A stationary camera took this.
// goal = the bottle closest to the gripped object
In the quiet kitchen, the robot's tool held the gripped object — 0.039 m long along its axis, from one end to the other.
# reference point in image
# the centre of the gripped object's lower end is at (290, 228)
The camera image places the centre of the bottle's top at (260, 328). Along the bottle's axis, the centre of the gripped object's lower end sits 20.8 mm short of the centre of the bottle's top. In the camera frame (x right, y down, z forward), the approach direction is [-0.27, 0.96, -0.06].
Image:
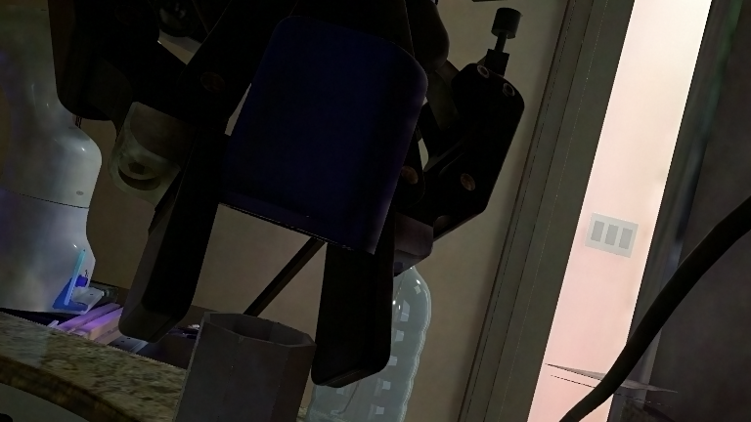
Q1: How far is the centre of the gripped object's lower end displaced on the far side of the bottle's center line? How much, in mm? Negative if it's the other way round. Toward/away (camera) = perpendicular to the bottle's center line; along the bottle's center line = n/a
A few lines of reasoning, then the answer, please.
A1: Leading end at (290, 228), bottle at (260, 328)
Gap along the axis ≈ 20.8 mm
Pushed straight on, it lands at (262, 328)
Its miss has a component of 0.1 px away from the camera
Scale that way ≈ 1.0 px/mm
Offset = 0.1 / 1.0 = 0.1 mm
Answer: 0.1
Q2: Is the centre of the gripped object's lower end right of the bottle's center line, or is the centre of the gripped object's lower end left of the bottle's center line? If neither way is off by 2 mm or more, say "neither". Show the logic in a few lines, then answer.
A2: Leading end at (290, 228), bottle at (260, 328)
Gap along the axis ≈ 20.8 mm
Pushed straight on, it lands at (262, 328)
Its miss has a component of 1.9 px right
Scale that way ≈ 5.06 px/mm
Offset = 1.9 / 5.06 = 0.4 mm
Answer: neither
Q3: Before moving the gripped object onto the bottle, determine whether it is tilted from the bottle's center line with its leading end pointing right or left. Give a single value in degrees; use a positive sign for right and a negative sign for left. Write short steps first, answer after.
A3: Leading end at (290, 228)
30 mm back along its center line: (340, 92)
If it were straight, that would be at (331, 87)
The difference has a component of 10.2 px right
At about 4.89 px/mm, that's 10.2 / 4.89 = 2.1 mm
Its upper end leans asin(2.1 / 30) = 4° that way, so its leading end points left
Answer: -4
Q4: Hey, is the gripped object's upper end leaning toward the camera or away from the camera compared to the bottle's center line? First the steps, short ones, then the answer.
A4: If it were straight, the gripped object would be seen about 89° from end-on
It's seen about 91° from end-on
Its upper end leans 91 - 89 = 2° away from the camera, so its leading end points toward the camera
Answer: away
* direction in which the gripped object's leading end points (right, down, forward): [-0.33, 0.94, -0.10]
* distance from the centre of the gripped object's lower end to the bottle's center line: 0.4 mm
